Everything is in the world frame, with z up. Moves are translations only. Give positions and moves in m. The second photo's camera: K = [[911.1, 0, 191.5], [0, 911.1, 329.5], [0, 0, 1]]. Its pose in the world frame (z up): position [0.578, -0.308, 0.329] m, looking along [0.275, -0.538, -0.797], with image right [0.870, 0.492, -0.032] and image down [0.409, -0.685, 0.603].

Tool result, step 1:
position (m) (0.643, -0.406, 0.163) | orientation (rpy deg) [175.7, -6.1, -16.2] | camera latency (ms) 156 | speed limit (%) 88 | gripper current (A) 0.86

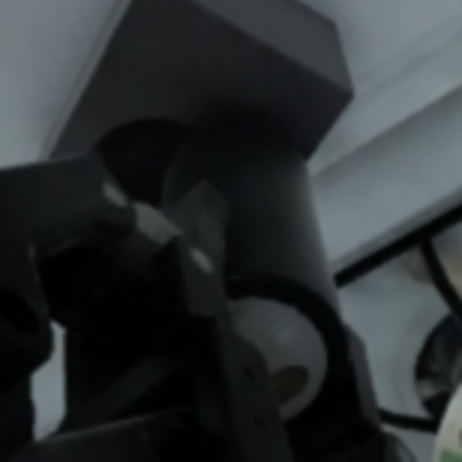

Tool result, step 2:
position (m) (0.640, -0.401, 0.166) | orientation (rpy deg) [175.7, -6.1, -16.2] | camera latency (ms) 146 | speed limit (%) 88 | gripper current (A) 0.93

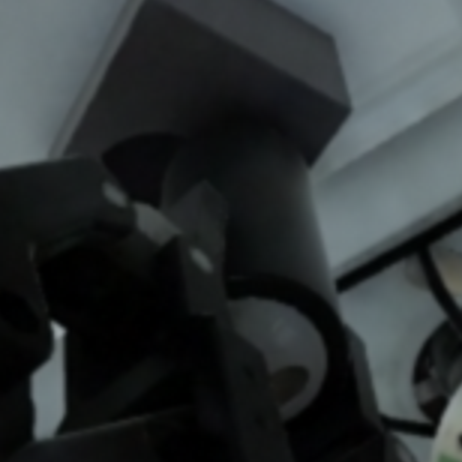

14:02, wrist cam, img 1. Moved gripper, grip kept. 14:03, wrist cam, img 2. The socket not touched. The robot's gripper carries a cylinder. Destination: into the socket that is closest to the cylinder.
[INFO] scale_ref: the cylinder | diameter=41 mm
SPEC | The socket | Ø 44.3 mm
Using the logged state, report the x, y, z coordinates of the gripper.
(0.640, -0.401, 0.166)
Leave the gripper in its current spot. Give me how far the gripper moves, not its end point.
(0.000, 0.000, 0.000)
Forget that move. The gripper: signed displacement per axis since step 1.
(-0.003, 0.005, 0.003)
